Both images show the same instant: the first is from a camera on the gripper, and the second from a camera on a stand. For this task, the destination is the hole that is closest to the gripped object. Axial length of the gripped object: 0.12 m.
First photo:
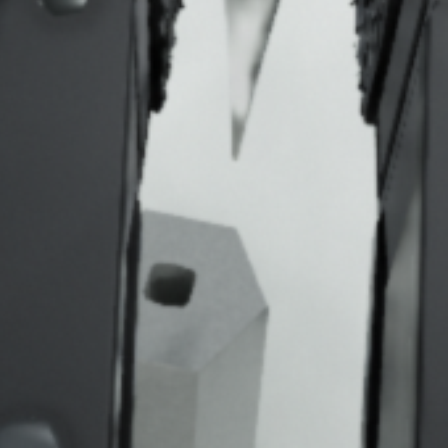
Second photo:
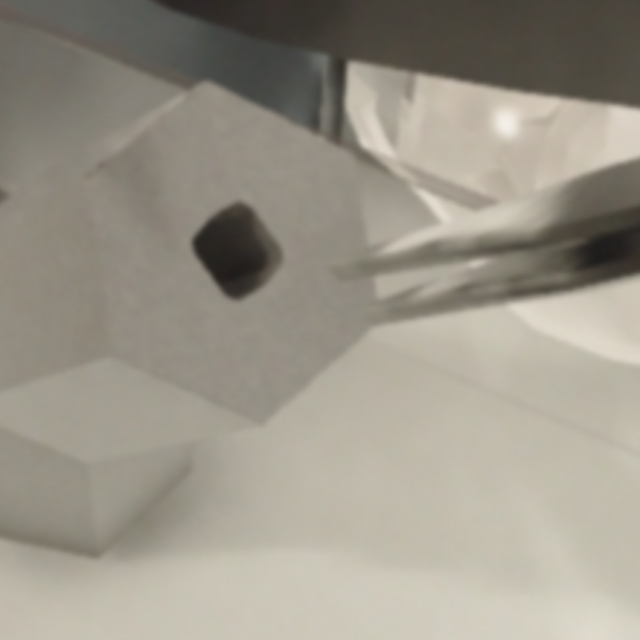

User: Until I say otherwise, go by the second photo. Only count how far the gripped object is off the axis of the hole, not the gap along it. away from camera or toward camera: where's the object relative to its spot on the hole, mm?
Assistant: toward camera, 7.6 mm
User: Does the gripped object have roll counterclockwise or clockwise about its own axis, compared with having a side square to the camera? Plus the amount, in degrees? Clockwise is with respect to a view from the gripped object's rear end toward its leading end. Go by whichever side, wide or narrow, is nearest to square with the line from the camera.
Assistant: 25 deg counterclockwise
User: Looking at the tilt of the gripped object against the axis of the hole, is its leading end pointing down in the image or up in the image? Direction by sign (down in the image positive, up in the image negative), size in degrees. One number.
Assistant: -1
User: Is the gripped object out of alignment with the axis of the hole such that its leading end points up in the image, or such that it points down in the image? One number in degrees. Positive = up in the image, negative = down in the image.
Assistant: 1
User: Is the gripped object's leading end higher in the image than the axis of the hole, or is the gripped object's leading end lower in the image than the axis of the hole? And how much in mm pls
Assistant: 7.0 mm lower
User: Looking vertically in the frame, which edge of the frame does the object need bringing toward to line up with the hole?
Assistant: The top edge
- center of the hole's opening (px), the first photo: [169, 284]
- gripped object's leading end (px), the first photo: [238, 145]
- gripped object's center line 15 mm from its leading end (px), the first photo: [245, 74]
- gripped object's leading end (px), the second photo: [352, 292]
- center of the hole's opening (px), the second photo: [238, 250]
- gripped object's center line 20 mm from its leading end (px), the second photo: [478, 260]
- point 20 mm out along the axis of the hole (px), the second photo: [333, 214]
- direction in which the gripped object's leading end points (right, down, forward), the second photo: [-0.44, 0.13, 0.89]
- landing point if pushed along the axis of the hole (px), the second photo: [195, 341]
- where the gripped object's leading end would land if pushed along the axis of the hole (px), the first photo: [228, 276]
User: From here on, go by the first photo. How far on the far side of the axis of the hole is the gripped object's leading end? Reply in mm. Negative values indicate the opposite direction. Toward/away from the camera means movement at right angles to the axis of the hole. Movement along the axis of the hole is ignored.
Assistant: 2.3
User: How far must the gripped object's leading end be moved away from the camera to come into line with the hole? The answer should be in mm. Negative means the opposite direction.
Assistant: -2.3
